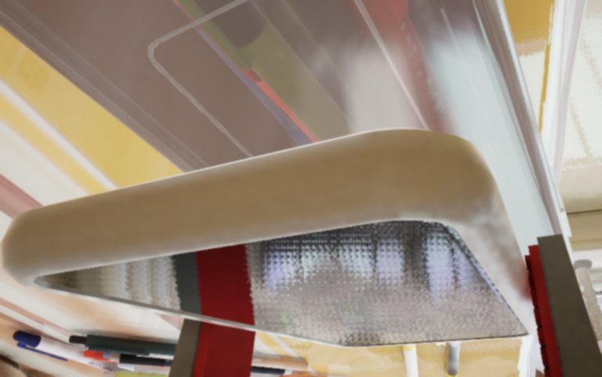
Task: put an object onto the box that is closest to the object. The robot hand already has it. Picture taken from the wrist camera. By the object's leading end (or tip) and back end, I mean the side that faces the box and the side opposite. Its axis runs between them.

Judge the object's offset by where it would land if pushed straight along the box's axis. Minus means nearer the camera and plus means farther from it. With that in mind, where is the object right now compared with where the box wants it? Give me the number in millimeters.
+11.1 mm
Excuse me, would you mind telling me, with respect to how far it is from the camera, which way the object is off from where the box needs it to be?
Too far from the camera
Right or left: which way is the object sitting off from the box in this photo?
left
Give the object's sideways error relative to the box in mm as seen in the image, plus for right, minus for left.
-1.5 mm
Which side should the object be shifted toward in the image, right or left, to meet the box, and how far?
Right, 1.5 mm
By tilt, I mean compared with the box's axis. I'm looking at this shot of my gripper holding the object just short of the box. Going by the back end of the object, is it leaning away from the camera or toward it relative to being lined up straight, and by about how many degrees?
Away from the camera, 12°
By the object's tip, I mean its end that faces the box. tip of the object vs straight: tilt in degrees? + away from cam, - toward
-12°
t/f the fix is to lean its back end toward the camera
true
